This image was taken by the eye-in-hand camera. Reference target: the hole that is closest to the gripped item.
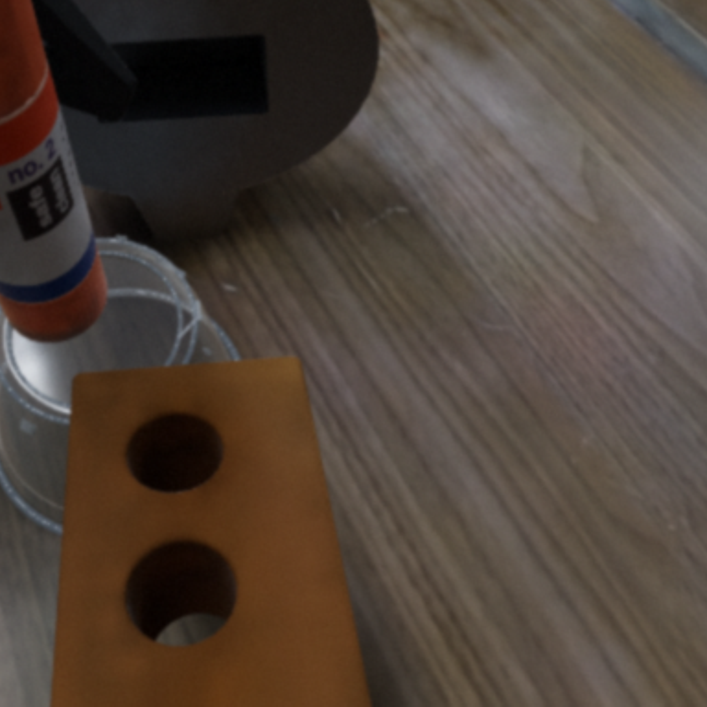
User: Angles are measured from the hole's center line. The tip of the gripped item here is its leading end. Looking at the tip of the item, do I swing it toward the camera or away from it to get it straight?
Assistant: Toward
